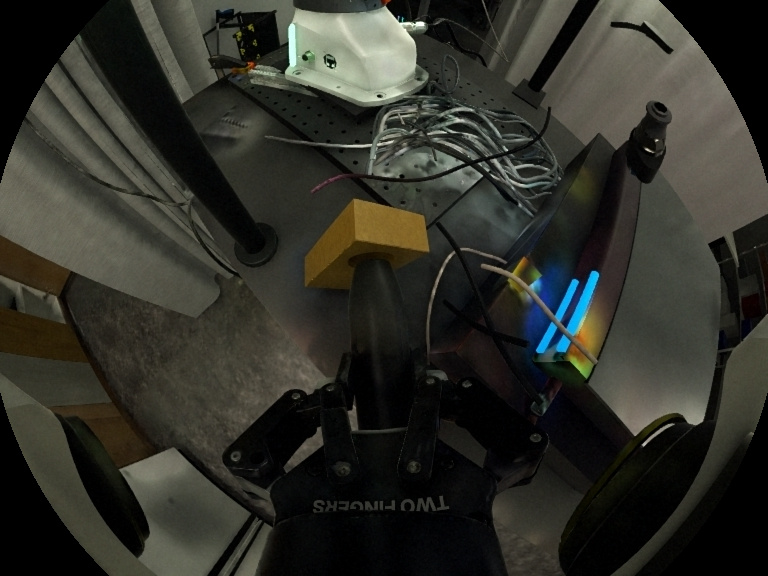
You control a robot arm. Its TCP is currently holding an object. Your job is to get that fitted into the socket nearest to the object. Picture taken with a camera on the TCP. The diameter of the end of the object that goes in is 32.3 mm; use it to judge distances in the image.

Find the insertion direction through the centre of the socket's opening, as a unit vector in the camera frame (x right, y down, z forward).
[-0.08, -0.97, 0.24]

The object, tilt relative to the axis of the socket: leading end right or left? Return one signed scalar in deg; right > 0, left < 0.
-1

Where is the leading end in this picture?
[372, 263]

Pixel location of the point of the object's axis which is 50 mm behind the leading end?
[379, 335]

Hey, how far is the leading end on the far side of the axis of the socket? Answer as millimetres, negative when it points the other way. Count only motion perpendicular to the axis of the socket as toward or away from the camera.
-2.5

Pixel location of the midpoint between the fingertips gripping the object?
[381, 361]

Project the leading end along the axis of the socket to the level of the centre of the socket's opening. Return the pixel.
[372, 260]

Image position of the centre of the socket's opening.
[371, 261]

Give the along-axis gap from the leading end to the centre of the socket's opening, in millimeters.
2.6 mm

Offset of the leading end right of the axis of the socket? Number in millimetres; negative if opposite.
+0.4

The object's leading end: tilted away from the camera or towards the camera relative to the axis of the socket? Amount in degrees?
towards, 1°
